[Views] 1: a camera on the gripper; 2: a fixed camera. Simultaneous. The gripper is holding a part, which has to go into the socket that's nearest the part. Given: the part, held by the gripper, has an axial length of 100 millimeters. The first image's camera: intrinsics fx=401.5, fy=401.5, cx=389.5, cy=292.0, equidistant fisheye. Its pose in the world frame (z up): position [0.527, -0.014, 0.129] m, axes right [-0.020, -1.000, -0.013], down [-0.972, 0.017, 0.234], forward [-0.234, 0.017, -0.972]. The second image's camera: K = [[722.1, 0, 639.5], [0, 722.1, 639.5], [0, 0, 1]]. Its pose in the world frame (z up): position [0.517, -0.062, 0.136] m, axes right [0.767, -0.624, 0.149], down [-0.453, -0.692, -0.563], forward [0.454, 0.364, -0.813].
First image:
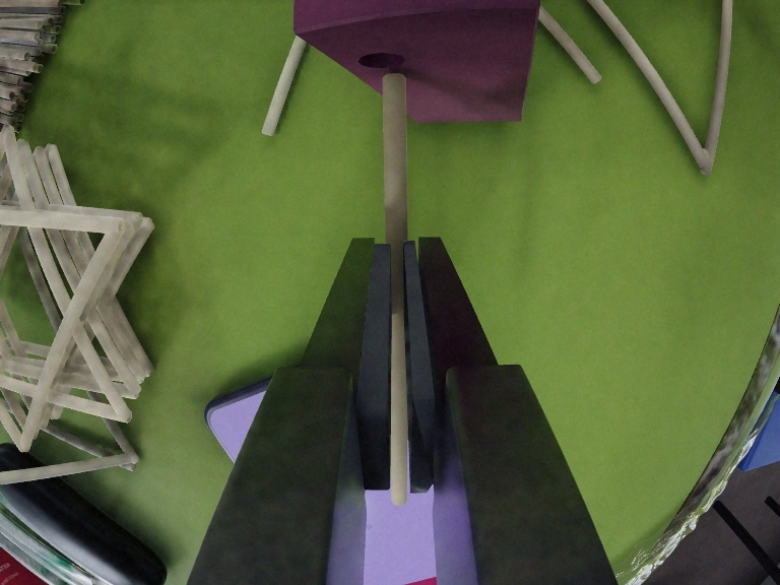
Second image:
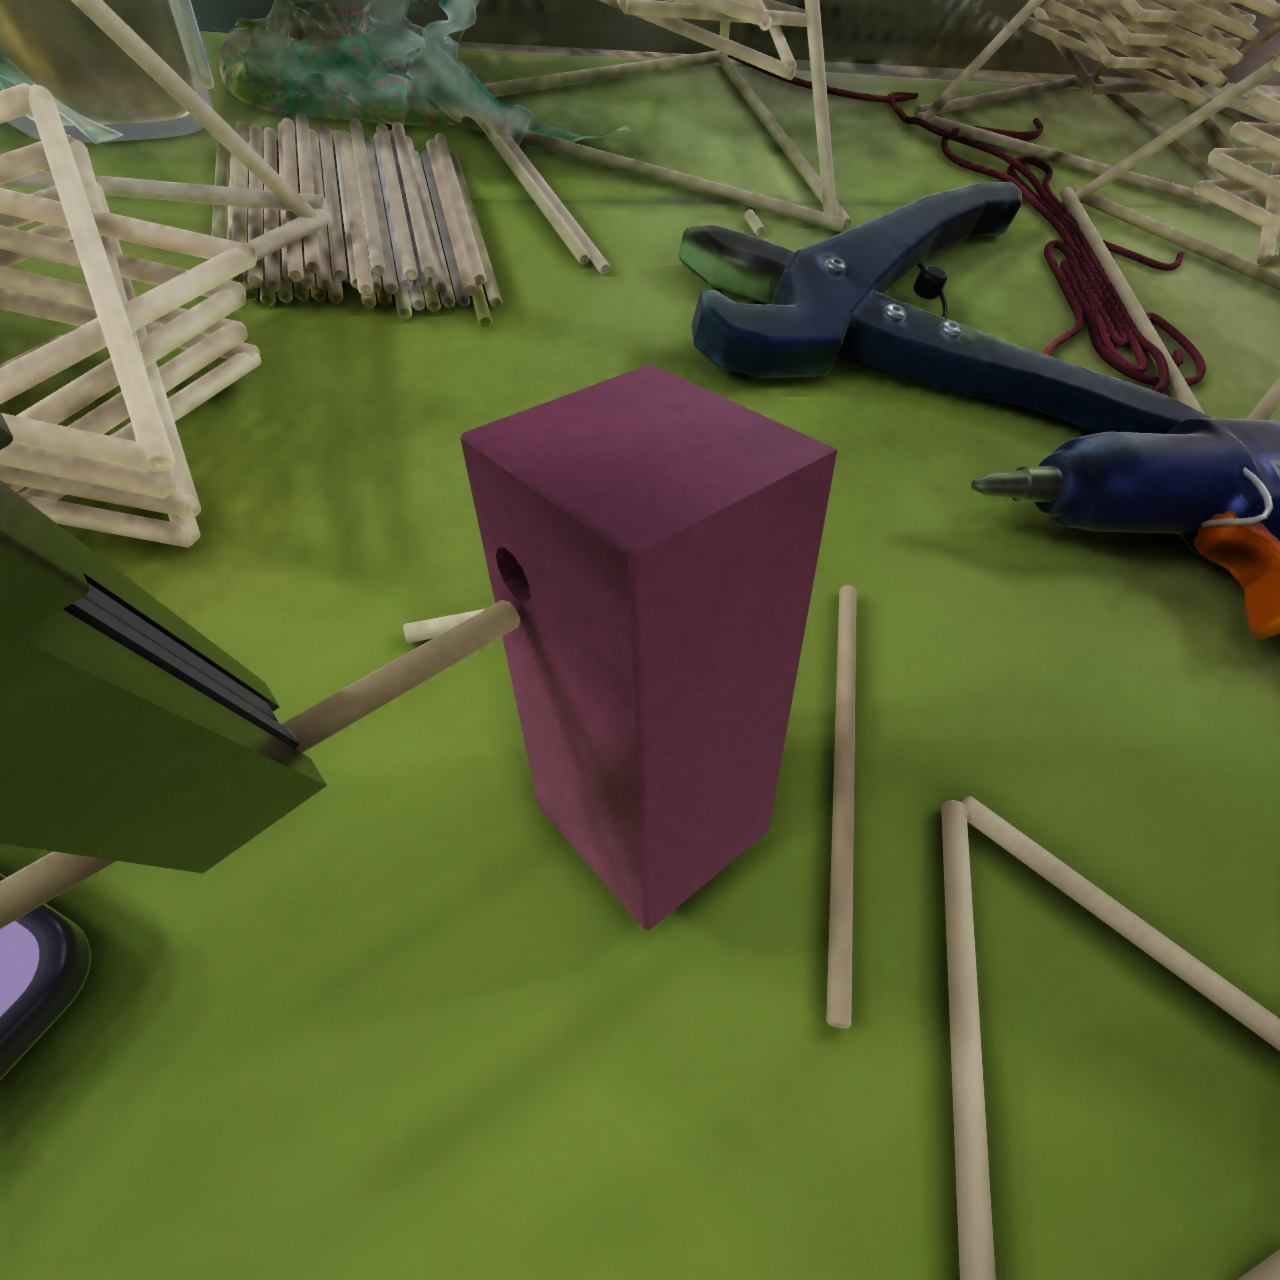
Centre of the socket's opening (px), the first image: (381, 60)
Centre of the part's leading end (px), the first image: (394, 75)
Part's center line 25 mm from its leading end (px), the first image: (396, 209)
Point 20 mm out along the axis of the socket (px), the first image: (384, 174)
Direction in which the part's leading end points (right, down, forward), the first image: [-0.02, -0.95, -0.32]
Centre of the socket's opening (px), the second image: (512, 575)
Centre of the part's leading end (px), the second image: (513, 611)
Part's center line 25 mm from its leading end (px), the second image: (337, 712)
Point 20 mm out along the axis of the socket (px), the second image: (368, 645)
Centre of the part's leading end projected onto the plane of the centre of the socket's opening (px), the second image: (521, 607)
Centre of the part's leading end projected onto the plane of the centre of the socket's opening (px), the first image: (393, 68)
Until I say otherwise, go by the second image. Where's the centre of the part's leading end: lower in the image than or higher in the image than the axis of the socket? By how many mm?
4.2 mm lower
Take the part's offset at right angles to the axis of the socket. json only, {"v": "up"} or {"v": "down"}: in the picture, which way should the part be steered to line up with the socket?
{"v": "up"}
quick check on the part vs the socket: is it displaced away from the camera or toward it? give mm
away from the camera, 2.9 mm
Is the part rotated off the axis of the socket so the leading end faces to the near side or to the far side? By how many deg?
4° to the near side
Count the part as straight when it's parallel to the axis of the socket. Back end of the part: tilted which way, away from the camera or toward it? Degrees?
Away from the camera, 4°
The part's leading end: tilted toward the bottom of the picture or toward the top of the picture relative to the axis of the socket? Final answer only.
Up
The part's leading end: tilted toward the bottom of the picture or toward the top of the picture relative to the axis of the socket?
Up
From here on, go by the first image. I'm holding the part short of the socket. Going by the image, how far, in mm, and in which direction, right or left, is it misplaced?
2.1 mm, right
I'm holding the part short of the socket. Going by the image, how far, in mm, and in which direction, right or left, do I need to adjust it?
2.1 mm, left
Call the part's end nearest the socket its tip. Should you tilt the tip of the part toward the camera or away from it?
away
